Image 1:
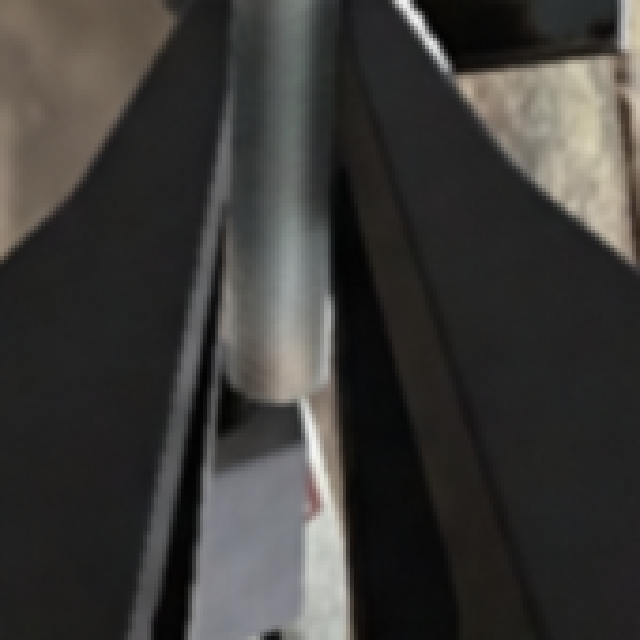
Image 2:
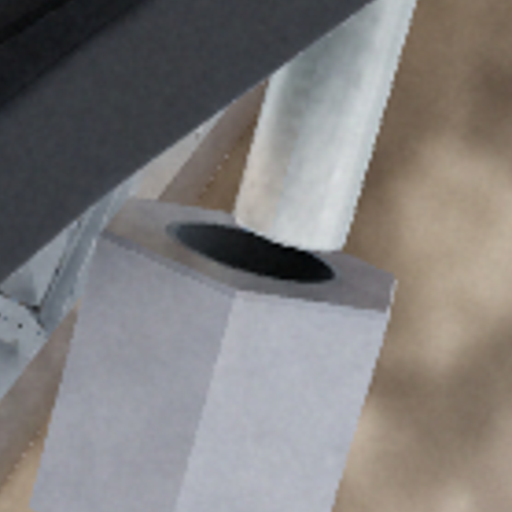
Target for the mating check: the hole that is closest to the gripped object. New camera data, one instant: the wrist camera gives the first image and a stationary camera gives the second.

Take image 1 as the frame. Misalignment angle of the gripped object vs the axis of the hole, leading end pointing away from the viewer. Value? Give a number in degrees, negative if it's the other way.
0
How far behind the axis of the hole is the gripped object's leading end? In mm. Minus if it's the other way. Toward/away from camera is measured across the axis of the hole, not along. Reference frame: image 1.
-2.0
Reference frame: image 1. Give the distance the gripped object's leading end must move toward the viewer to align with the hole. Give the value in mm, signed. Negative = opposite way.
-2.0
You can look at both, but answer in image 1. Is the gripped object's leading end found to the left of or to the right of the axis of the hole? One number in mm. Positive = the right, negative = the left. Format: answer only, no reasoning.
8.6
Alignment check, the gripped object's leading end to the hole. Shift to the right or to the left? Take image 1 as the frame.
Left
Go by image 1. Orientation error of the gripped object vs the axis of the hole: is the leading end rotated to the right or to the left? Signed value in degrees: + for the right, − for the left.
-1
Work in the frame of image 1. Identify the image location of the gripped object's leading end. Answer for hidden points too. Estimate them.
[276, 381]
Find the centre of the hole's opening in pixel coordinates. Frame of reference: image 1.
[174, 399]
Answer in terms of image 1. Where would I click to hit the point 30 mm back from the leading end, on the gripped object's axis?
[288, 75]
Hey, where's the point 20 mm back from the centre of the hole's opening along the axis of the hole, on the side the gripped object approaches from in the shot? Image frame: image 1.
[172, 211]
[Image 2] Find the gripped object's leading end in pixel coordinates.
[285, 238]
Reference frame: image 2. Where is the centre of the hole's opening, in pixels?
[254, 252]
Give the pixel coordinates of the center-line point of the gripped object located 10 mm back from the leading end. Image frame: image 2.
[323, 106]
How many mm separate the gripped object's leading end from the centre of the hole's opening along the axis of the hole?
3.7 mm
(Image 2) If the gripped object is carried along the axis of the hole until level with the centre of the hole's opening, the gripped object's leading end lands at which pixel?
[272, 286]
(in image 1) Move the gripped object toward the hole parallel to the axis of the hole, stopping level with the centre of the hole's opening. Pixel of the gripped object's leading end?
[275, 413]
